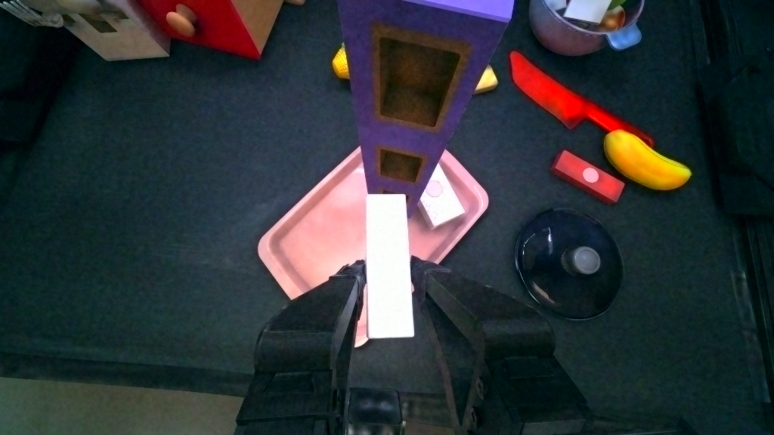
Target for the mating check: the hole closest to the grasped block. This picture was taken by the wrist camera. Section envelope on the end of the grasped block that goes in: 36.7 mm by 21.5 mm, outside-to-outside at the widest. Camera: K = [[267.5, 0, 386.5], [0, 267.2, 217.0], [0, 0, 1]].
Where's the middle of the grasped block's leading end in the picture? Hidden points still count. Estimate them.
(384, 206)
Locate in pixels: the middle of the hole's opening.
(399, 167)
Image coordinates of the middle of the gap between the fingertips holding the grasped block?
(386, 263)
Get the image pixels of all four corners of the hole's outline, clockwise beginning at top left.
(380, 148), (423, 158), (414, 182), (380, 175)
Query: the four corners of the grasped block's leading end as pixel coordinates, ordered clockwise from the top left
(365, 193), (405, 193), (399, 217), (367, 217)
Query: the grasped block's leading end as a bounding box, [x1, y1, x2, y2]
[365, 193, 405, 217]
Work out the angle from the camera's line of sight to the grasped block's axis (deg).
67
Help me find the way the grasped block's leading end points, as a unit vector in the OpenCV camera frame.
[-0.03, -0.94, 0.35]
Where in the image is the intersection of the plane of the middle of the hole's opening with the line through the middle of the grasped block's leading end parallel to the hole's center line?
(394, 165)
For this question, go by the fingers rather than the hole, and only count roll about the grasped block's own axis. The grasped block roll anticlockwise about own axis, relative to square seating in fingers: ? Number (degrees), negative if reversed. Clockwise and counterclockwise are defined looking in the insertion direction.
1
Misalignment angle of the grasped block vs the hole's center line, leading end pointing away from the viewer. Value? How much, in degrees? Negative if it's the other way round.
9
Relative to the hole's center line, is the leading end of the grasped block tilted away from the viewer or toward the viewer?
away
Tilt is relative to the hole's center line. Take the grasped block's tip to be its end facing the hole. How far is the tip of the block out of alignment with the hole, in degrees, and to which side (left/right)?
15 degrees, left
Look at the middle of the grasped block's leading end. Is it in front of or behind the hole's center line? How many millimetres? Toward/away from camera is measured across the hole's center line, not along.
1.9 mm in front
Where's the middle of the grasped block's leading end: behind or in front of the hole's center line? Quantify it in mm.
1.9 mm in front
